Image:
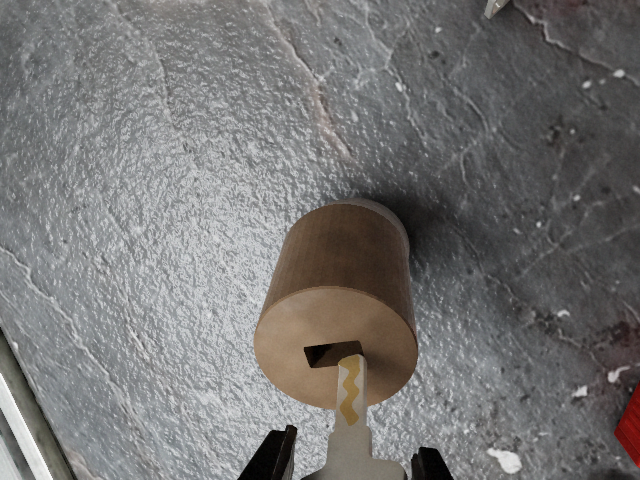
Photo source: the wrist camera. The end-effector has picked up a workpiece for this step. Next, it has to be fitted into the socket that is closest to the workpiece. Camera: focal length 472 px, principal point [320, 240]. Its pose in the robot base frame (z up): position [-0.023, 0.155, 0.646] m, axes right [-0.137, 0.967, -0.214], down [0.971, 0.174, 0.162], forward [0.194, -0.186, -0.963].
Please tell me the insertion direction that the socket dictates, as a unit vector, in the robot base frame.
[-0.34, -0.15, -0.93]
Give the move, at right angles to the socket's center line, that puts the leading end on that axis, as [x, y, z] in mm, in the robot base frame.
[0.7, -4.7, 0.5]
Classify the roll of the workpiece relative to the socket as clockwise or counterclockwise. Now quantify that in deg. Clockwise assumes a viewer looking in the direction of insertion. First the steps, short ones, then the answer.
Across its leading end, its midline runs from [340, 361] to [365, 354]
Matched to the socket, that would run from [339, 359] to [365, 356]
So it's rolled about 10° counterclockwise
Answer: counterclockwise, 10 degrees
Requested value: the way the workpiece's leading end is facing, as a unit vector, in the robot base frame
[-0.34, -0.16, -0.93]
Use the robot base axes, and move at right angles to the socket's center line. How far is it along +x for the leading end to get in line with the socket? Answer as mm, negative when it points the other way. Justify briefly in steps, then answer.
Move right ≈ -4.8 mm, along [-0.07, 0.99, -0.13]
Move to the far side ≈ 0.3 mm, along [0.94, 0.02, -0.35]
x: -4.8 × -0.07 + 0.3 × 0.94 = 0.6 mm
Answer: 0.6
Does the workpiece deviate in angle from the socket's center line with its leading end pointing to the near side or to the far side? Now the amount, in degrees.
0 degrees
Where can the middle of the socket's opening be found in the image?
[334, 354]
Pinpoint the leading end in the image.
[352, 358]
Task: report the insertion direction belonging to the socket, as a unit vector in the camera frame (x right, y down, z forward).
[0.10, -0.51, 0.86]
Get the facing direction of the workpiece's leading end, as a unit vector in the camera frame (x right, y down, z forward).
[0.09, -0.50, 0.86]
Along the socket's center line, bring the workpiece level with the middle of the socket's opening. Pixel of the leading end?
[352, 355]
